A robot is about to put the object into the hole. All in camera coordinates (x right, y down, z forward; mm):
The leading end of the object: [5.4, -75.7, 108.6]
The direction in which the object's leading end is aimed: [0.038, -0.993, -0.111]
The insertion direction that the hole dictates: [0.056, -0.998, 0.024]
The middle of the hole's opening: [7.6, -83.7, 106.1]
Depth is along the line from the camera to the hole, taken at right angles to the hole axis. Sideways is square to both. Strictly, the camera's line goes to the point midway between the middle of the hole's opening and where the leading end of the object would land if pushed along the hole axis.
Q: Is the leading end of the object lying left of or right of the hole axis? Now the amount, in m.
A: Left, 0.002 m
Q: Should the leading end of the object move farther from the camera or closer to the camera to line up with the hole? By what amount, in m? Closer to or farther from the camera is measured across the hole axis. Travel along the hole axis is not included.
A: Closer, 0.003 m
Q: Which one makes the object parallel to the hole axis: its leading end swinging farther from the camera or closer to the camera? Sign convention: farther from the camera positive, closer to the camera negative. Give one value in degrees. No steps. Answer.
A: +8
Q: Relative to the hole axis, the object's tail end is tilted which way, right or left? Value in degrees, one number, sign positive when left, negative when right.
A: -1
